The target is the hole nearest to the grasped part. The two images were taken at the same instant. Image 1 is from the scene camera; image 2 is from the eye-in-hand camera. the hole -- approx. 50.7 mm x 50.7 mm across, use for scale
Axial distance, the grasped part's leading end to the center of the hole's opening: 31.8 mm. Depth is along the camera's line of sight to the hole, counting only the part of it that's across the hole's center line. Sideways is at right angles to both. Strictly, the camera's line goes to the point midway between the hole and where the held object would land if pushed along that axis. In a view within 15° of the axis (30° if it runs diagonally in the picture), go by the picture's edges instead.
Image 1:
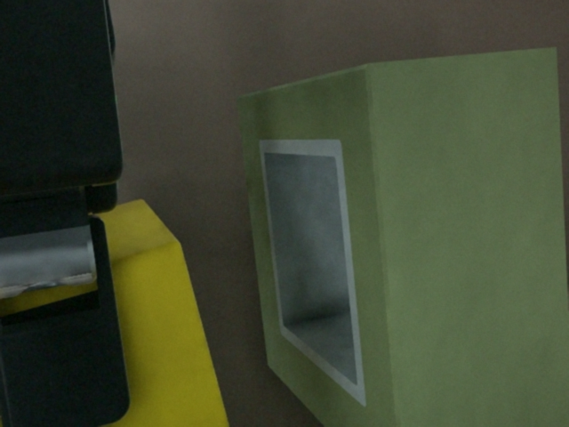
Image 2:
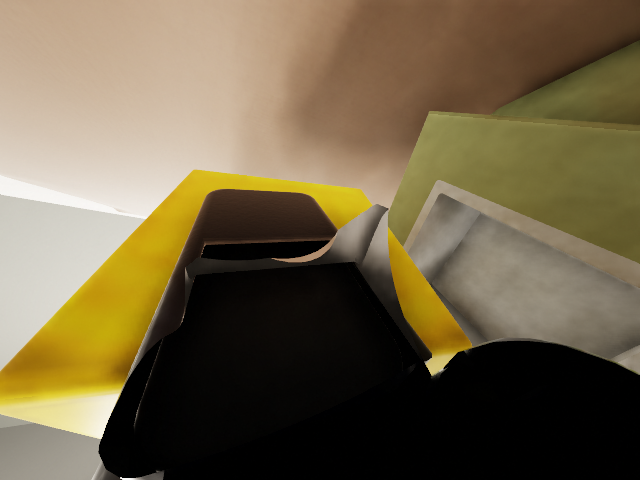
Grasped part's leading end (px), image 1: (185, 314)
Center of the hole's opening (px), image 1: (305, 255)
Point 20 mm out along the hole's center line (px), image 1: (227, 269)
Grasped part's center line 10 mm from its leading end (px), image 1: (143, 328)
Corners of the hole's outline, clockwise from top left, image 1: (263, 152), (335, 156), (357, 387), (283, 325)
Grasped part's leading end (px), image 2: (361, 296)
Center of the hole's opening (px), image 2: (461, 297)
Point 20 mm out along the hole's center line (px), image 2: (413, 306)
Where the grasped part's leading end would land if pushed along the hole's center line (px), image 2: (437, 285)
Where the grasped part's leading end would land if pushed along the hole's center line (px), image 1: (312, 288)
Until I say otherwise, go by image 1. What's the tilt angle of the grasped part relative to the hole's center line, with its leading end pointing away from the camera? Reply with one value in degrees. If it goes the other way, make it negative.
-2
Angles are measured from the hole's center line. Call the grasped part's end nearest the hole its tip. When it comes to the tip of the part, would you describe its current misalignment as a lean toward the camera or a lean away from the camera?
Toward
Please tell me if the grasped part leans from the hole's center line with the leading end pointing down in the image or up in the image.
Up
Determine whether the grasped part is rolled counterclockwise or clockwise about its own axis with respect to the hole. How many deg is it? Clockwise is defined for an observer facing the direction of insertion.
5 degrees clockwise
